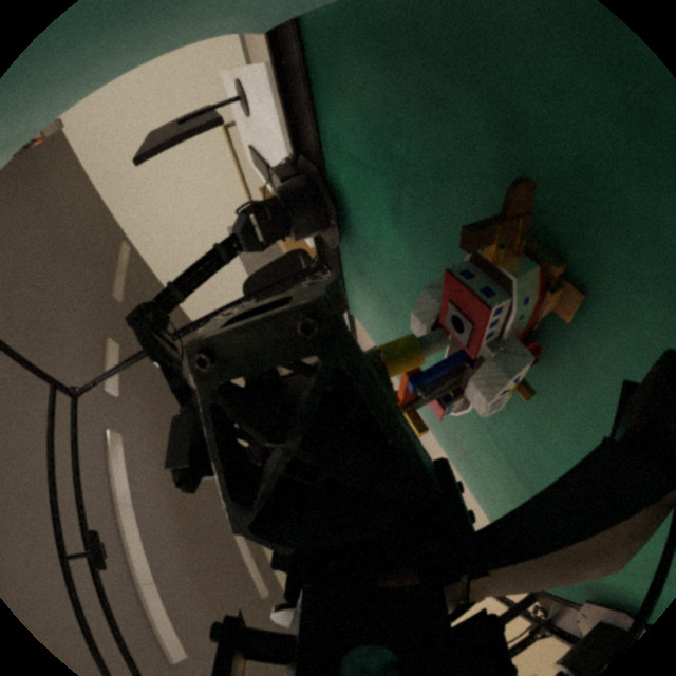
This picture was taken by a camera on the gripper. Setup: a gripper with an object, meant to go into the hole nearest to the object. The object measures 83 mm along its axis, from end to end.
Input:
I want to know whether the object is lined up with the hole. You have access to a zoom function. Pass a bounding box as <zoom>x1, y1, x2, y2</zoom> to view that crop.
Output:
<zoom>330, 270, 490, 430</zoom>
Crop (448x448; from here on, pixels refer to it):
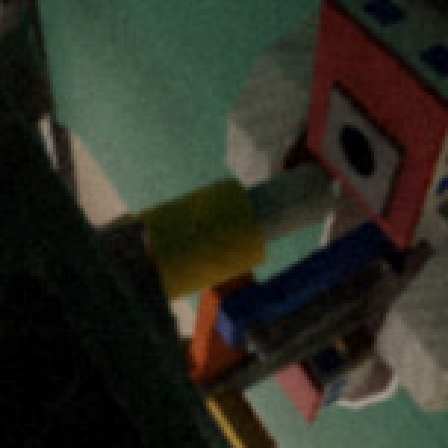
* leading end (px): (325,187)
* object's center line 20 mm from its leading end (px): (251,218)
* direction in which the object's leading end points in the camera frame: [0.93, -0.36, -0.02]

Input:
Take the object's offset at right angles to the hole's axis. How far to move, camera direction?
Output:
7.6 mm away from the camera.
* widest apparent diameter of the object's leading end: 54 px
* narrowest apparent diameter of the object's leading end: 17 px

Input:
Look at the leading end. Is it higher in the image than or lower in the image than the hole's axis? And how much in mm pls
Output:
4.0 mm lower

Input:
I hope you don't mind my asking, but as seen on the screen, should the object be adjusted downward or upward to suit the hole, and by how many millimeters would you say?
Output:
Upward, 4.0 mm
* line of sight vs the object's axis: 71°
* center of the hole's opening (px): (357,151)

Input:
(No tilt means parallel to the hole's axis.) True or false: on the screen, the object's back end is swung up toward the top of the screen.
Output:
True

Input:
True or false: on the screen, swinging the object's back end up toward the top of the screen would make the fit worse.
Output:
True

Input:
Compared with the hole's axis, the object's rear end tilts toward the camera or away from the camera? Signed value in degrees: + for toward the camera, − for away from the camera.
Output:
-8

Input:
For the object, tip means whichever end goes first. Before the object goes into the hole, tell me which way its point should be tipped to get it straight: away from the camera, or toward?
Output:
Away
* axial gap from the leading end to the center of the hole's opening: 17.0 mm
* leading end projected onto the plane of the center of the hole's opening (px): (377,157)
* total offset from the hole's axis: 8.6 mm
